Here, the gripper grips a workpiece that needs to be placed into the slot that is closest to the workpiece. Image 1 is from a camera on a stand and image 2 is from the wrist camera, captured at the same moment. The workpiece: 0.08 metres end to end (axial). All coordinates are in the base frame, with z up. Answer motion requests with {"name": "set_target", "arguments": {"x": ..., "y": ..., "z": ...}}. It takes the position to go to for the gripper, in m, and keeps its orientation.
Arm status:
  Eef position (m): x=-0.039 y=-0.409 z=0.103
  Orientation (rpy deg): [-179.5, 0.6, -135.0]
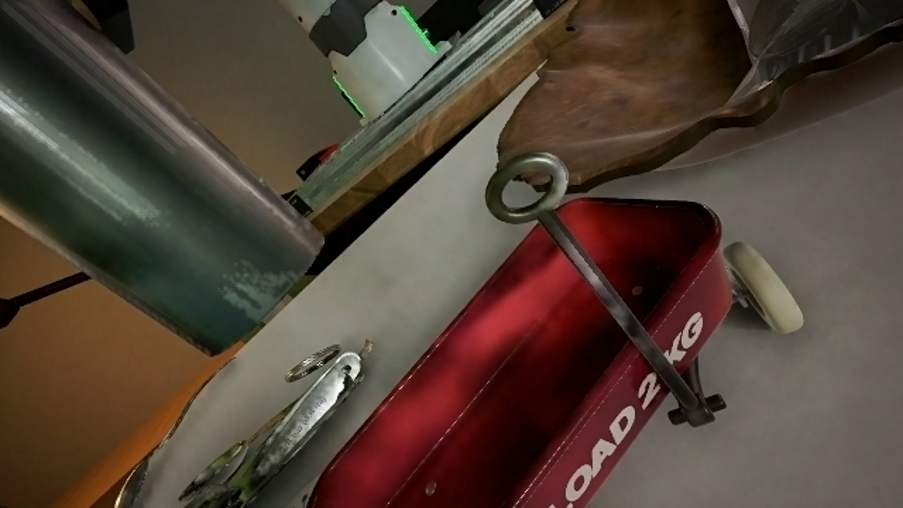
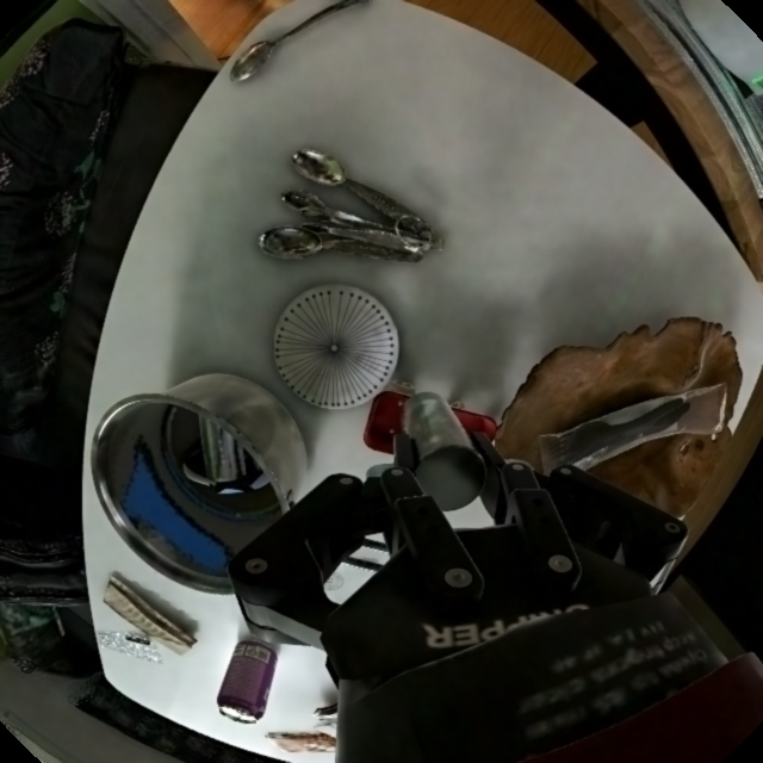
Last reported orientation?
[-179.5, 0.6, -135.0]
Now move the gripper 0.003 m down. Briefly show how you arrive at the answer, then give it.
Now at x=-0.039 y=-0.409 z=0.103
Move by x=0.000 y=0.000 z=-0.003
x: -0.039 + 0.000 = -0.039
y: -0.409 + 0.000 = -0.409
z: 0.103 - 0.003 = 0.100
=> {"name": "set_target", "arguments": {"x": -0.039, "y": -0.409, "z": 0.100}}
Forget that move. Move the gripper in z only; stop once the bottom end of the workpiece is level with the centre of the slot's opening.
{"name": "set_target", "arguments": {"x": -0.039, "y": -0.409, "z": 0.066}}
